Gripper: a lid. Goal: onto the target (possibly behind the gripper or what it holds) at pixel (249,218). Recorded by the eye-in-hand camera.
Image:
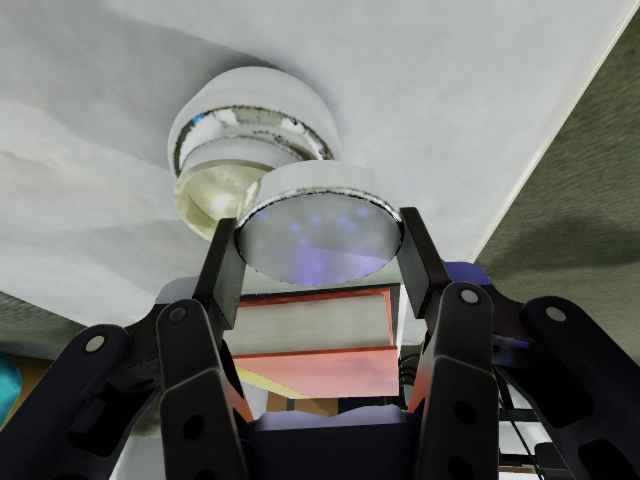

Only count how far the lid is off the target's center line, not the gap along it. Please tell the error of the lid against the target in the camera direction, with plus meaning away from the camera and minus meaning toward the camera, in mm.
-10 mm
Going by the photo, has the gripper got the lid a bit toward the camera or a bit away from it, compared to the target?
A bit toward the camera, 10 mm.
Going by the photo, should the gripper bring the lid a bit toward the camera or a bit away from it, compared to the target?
A bit away from the camera, 10 mm.
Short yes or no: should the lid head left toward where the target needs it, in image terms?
Yes
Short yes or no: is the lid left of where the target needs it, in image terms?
No
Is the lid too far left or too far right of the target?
right
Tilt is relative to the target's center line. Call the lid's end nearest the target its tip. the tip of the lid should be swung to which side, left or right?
right
